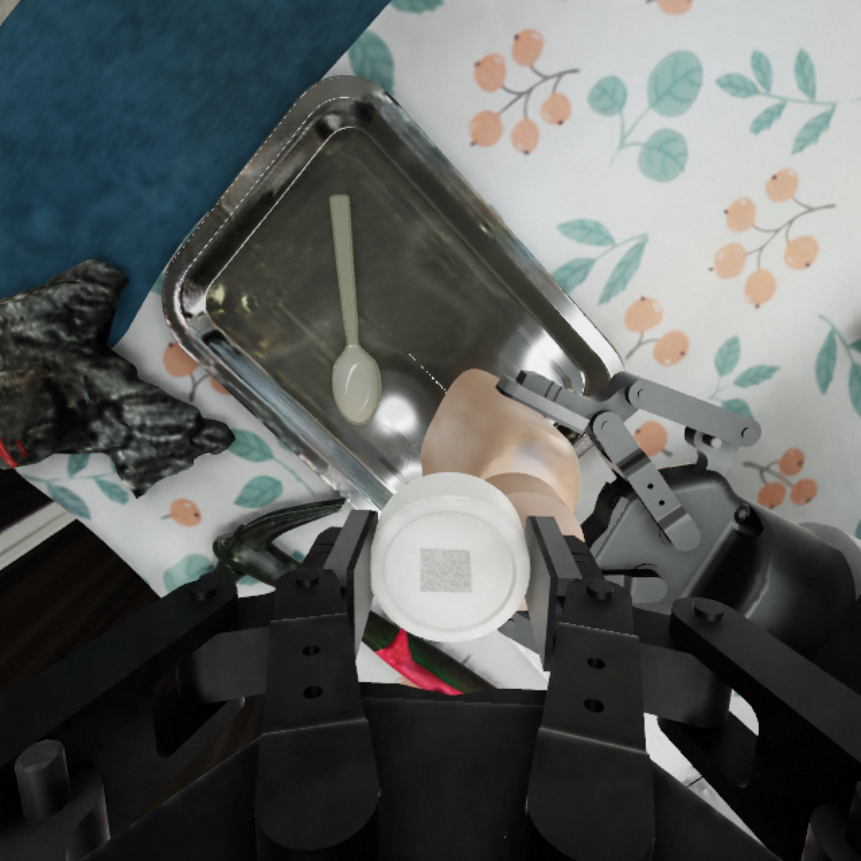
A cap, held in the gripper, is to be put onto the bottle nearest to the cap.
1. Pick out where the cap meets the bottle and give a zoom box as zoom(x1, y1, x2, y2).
zoom(220, 330, 680, 790)
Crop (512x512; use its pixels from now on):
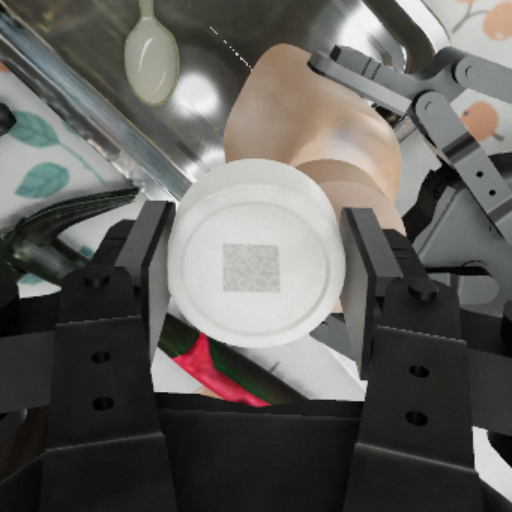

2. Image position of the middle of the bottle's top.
[335, 248]

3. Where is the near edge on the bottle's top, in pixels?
[317, 183]

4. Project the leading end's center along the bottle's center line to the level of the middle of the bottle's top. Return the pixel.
[254, 231]

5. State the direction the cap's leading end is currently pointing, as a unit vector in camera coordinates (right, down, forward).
[0.03, -0.25, 0.97]

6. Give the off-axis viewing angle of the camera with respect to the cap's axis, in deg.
26°

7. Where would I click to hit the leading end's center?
[254, 236]

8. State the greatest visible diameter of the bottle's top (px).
143 px

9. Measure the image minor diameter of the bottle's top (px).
131 px

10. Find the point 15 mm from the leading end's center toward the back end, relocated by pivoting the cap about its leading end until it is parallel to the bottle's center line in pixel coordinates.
[259, 263]

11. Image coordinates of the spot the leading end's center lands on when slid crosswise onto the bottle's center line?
[337, 253]

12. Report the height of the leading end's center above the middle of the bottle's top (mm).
3 mm

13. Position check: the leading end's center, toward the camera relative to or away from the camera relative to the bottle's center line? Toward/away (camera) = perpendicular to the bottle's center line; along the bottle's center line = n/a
Toward

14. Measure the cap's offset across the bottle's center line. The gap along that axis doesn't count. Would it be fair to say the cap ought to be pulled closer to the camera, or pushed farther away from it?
pushed

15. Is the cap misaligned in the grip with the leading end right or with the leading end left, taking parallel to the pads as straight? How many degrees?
0°
